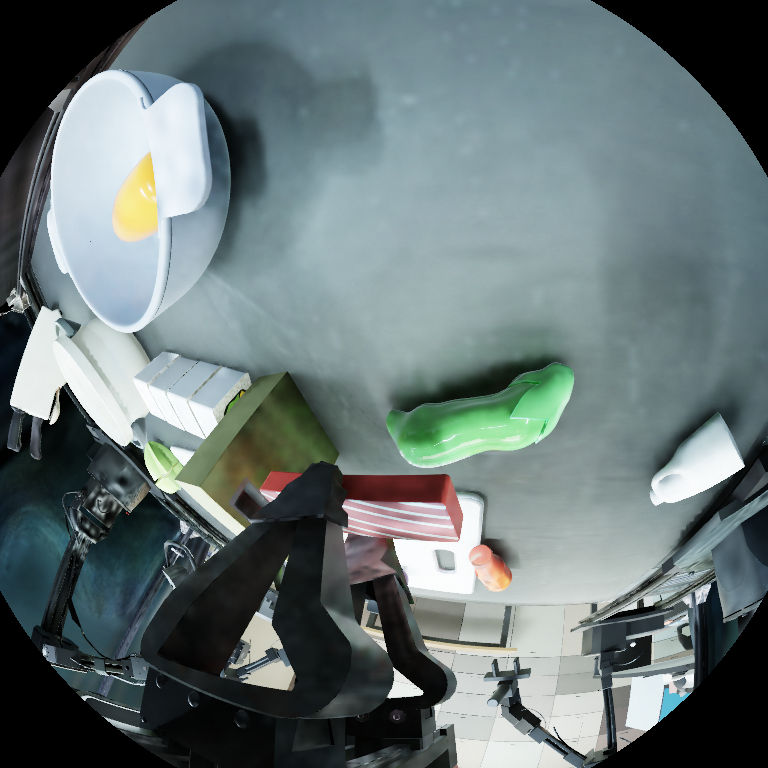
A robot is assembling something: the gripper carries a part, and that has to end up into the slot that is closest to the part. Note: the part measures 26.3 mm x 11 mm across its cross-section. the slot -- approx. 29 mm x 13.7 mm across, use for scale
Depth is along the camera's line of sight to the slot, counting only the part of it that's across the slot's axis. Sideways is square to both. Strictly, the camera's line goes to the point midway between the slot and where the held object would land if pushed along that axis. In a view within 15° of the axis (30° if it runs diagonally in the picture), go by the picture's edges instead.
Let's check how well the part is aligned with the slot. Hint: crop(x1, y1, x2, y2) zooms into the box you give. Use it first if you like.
crop(150, 370, 480, 700)
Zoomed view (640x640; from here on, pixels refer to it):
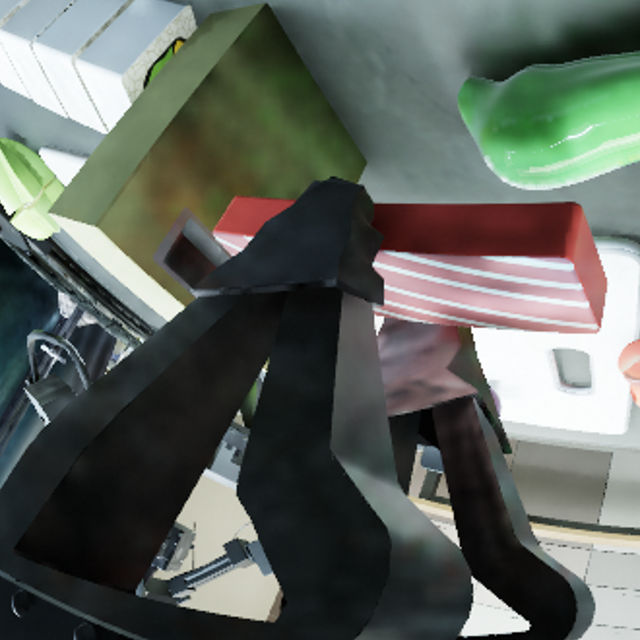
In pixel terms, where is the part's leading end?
x=254, y=248
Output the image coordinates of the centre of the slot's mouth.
x=211, y=272
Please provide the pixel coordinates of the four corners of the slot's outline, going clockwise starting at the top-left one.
x=190, y=217, x=253, y=280, x=232, y=322, x=162, y=261
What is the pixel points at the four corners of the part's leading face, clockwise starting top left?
x=233, y=193, x=293, y=262, x=274, y=298, x=208, y=232
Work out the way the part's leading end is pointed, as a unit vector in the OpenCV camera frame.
[-0.89, 0.13, 0.44]
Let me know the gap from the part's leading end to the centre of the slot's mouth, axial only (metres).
0.0195
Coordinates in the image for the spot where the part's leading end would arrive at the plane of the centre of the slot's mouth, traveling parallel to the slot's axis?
x=200, y=239
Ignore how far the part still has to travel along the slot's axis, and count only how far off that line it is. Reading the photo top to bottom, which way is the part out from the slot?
Toward the top
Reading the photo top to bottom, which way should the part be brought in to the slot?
Toward the bottom
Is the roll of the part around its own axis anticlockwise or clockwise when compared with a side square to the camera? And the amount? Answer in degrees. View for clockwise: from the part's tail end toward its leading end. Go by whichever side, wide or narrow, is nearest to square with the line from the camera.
31° clockwise
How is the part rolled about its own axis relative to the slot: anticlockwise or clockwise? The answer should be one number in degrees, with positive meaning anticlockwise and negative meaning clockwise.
-2
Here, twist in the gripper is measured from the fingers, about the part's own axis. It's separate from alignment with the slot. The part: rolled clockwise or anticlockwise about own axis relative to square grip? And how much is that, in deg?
1° clockwise
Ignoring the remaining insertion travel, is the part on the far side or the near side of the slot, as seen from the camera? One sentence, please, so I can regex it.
It is on the near side.
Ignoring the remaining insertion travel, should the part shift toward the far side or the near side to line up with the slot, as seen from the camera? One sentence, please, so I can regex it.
It should shift toward the far side.
